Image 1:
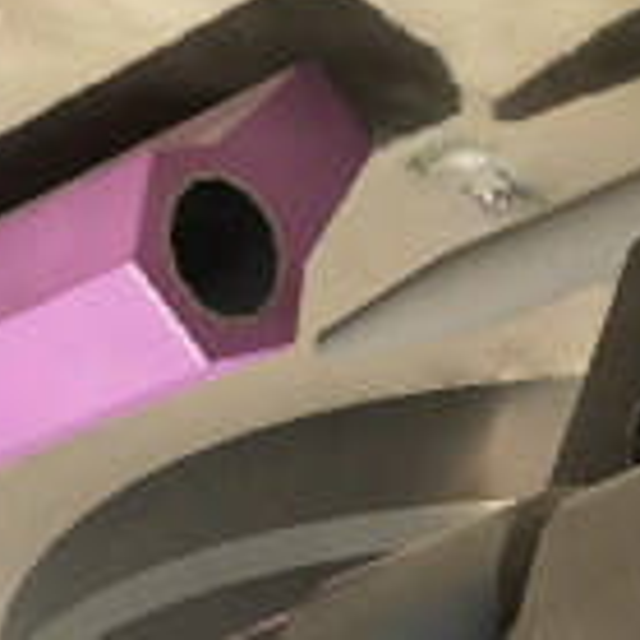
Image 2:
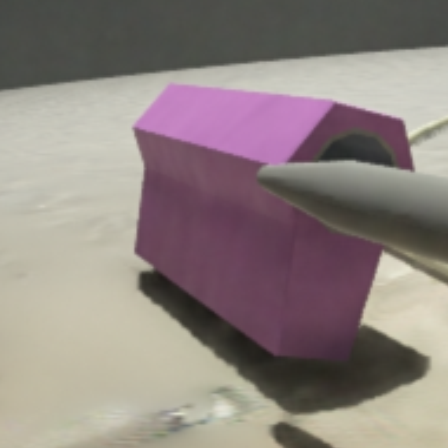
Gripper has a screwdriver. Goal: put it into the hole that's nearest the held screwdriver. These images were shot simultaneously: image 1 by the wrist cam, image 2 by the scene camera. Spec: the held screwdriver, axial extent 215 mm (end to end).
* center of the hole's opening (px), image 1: (225,246)
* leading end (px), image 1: (326,348)
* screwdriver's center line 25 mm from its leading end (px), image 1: (574,244)
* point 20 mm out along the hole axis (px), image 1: (423,156)
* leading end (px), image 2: (267,177)
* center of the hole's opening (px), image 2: (354,182)
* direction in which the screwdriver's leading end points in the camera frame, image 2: [-0.42, -0.14, 0.90]
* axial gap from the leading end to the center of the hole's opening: 1 mm
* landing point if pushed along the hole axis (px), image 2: (263,175)
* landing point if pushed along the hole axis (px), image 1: (317,352)
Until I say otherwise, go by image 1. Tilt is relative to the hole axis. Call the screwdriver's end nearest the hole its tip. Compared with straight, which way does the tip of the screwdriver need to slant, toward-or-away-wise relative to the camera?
Toward the camera
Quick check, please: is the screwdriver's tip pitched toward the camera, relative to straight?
No
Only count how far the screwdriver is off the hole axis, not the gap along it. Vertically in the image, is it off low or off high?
Low
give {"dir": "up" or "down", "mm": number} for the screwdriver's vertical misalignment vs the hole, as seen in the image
{"dir": "down", "mm": 9}
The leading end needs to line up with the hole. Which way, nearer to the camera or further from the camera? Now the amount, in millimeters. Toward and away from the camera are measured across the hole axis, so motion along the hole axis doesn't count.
nearer, 5 mm
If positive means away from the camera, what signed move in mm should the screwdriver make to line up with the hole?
-5 mm
